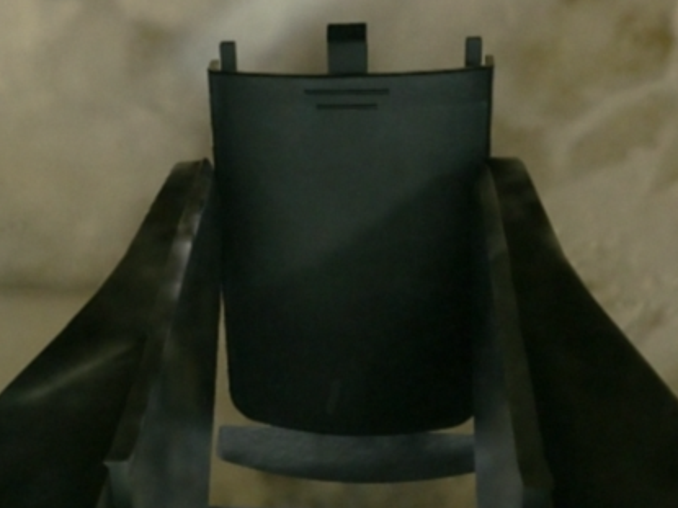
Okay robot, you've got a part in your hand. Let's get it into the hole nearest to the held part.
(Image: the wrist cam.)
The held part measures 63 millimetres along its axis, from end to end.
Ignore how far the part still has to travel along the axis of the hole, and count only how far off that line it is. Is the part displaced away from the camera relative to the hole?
Yes

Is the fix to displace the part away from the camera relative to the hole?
No

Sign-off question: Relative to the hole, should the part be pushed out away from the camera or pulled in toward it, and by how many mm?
In toward the camera, 2 mm

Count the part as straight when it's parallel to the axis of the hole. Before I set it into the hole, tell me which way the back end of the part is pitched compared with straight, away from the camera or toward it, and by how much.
Away from the camera by 6°

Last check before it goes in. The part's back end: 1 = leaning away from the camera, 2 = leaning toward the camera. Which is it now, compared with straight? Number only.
1
